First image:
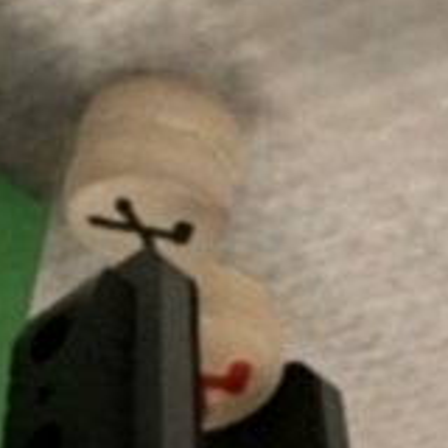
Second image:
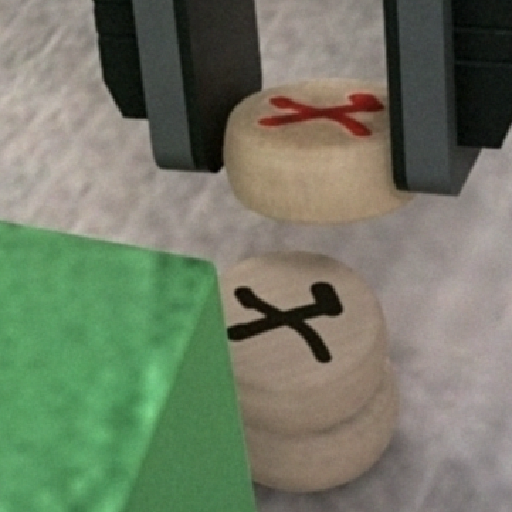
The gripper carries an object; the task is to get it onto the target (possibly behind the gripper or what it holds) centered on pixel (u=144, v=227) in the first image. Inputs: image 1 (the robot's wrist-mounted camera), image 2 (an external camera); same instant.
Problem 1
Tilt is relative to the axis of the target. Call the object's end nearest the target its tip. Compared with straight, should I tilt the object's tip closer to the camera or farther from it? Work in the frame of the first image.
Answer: Closer to the camera.
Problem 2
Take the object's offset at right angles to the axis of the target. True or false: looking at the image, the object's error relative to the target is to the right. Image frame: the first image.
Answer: True
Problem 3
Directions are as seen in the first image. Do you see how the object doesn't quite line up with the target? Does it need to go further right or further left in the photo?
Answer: It needs to go further left.
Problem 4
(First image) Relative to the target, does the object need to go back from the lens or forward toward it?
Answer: Back from the lens, 2.4 mm.
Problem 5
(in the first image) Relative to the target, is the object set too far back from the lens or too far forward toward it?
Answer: Too far forward toward the lens, 2.4 mm.
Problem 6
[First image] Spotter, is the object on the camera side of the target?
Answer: Yes
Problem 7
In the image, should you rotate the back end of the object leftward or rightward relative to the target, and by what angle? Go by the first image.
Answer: Leftward, 9°
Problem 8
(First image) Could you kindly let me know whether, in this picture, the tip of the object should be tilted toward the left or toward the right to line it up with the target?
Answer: The tip should be tilted toward the right.
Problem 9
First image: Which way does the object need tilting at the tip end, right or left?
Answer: Right
